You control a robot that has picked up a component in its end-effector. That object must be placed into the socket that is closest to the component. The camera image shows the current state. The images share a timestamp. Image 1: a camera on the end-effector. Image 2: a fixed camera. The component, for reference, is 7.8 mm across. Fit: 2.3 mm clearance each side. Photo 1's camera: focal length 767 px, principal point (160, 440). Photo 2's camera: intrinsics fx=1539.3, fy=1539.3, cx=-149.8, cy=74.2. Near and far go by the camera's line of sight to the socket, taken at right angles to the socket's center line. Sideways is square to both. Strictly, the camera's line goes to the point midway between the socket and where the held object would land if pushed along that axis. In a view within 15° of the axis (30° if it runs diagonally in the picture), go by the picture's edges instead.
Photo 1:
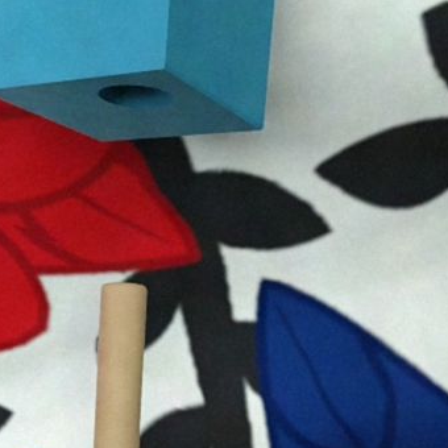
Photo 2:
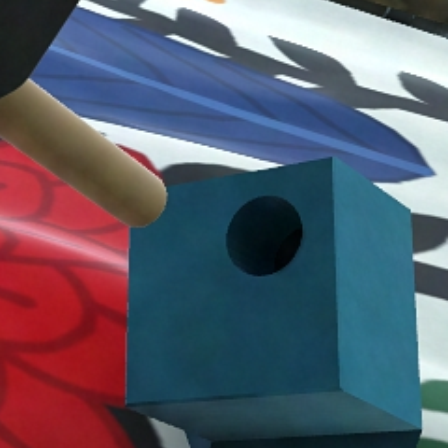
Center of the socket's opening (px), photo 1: (137, 97)
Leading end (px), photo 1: (124, 284)
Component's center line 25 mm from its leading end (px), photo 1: (116, 433)
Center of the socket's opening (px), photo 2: (263, 235)
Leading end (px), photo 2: (143, 202)
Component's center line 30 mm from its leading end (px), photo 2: (22, 114)
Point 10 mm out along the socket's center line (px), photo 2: (229, 215)
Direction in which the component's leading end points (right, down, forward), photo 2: [0.62, 0.41, 0.67]
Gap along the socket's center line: 28.7 mm
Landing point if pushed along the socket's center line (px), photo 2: (248, 261)
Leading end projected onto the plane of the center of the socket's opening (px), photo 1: (135, 105)
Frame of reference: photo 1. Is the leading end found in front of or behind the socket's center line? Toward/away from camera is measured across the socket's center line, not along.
Behind
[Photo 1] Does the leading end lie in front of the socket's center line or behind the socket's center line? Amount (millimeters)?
Behind, 4.4 mm
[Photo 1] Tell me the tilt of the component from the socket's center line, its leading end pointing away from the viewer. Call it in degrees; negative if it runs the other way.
4
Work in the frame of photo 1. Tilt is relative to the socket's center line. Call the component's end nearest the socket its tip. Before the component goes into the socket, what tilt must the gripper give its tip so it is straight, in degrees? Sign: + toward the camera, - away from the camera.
+4°
